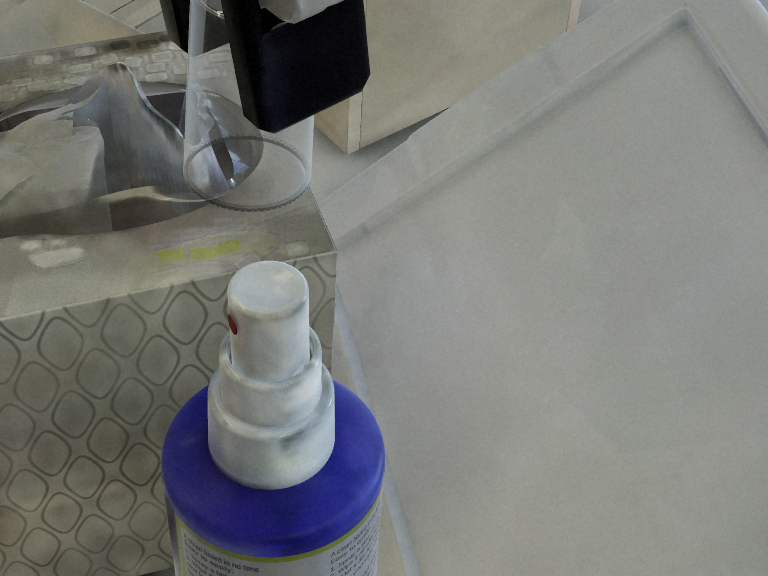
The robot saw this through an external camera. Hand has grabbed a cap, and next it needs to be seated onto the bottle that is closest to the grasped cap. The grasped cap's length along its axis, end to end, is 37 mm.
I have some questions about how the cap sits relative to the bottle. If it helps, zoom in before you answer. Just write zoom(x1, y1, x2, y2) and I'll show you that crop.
zoom(80, 20, 400, 340)
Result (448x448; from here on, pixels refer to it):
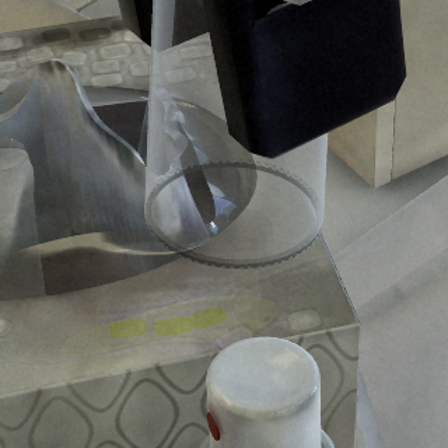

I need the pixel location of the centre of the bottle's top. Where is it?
(263, 373)

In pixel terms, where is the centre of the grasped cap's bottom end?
(234, 214)

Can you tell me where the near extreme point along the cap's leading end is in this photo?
(236, 269)

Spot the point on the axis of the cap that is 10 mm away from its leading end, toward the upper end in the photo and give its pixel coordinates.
(237, 150)

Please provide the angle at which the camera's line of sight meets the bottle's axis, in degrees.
44°

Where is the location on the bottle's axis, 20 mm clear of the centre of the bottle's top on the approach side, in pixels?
(259, 268)

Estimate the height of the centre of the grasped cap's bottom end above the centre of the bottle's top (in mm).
30 mm

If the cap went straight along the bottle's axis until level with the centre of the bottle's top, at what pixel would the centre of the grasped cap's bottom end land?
(241, 373)

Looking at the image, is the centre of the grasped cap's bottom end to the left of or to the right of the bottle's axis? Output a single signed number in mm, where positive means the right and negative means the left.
-3

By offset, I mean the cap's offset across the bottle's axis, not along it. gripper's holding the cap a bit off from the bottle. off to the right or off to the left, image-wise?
to the left

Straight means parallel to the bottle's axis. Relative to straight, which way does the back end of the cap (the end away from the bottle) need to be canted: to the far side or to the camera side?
Camera side

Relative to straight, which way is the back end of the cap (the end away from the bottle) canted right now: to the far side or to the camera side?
Far side

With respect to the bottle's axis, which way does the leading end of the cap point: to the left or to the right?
Left

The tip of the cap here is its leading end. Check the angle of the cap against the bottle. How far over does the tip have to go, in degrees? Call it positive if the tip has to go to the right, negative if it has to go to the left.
+4°

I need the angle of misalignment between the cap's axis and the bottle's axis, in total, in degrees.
6°
